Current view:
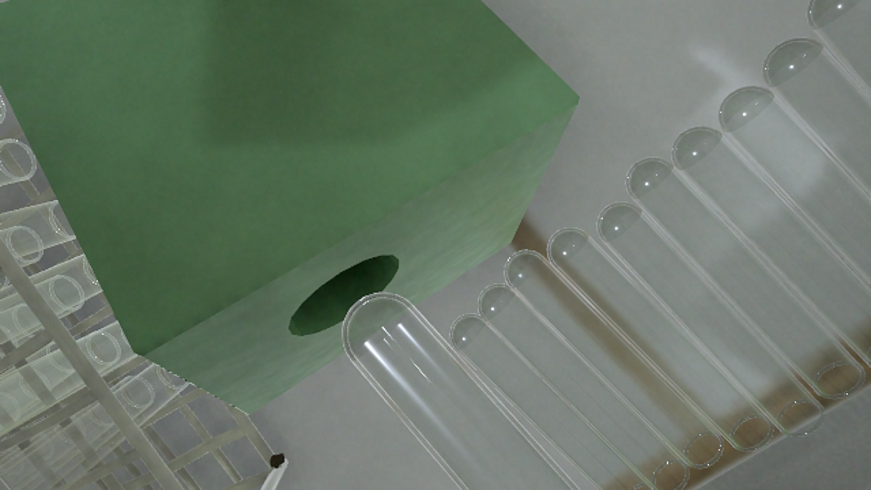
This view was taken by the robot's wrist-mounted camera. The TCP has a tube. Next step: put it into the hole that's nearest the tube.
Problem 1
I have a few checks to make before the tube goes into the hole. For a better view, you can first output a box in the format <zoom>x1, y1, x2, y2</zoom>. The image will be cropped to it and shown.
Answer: <zoom>210, 80, 620, 490</zoom>
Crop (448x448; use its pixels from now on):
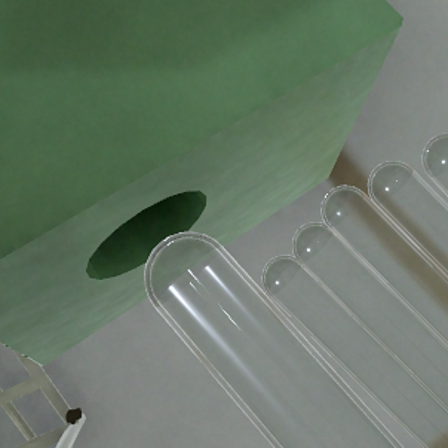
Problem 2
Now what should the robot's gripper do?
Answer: Tilt the tube's tail end 7° to the left and 7° nearer to the camera, pivoting on its leading end. Move the tube 2.5 mm nearer to the camera. Then guide it straight in.
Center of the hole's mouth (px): (149, 236)
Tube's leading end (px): (160, 243)
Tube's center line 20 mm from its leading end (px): (265, 363)
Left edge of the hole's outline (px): (89, 277)
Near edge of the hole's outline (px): (134, 215)
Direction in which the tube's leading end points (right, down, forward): [-0.68, -0.72, 0.18]
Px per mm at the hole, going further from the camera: 2.6
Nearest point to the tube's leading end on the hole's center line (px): (152, 241)
